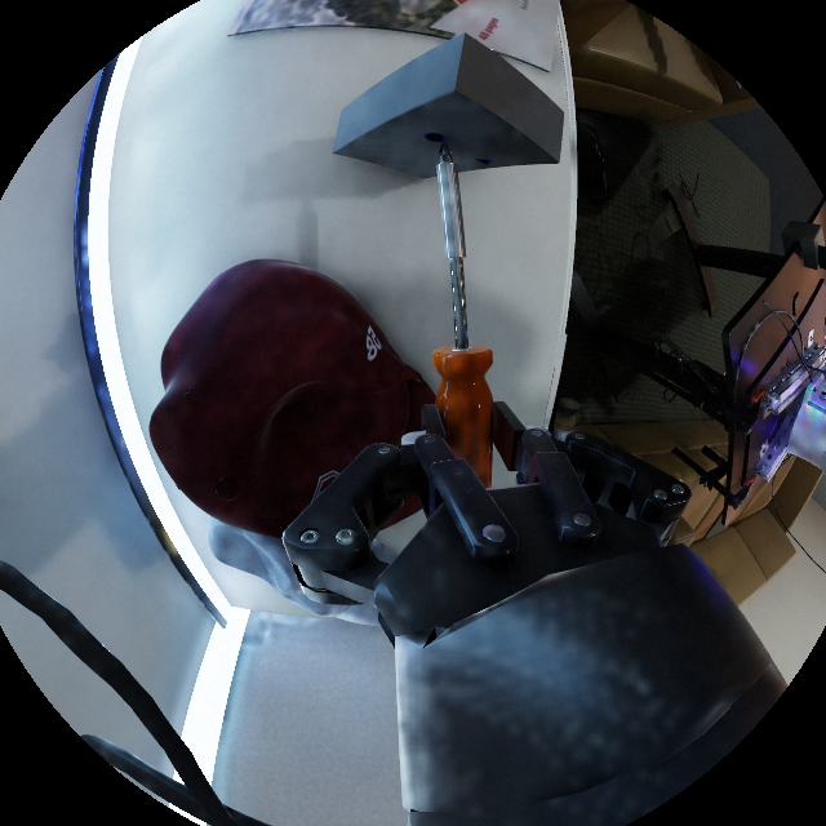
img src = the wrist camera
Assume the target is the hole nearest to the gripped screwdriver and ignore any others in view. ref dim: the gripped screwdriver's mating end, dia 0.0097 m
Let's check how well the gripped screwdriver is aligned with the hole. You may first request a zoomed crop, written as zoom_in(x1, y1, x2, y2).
zoom_in(390, 80, 520, 210)
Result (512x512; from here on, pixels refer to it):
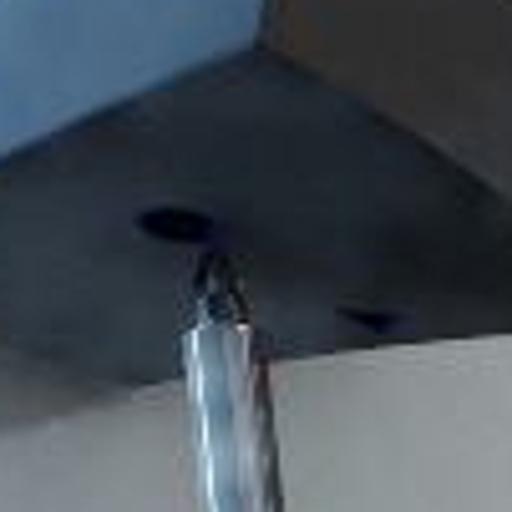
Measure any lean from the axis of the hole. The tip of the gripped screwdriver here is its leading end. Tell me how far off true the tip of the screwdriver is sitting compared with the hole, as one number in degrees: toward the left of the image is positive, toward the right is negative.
13.6°
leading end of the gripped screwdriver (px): (213, 249)
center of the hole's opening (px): (181, 226)
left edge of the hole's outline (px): (139, 220)
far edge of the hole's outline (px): (179, 241)
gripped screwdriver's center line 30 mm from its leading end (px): (238, 463)
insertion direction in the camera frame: [0.15, -0.89, -0.42]
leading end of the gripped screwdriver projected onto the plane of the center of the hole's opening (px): (217, 224)
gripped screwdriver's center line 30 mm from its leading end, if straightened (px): (177, 462)
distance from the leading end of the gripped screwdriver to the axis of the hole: 5.0 mm
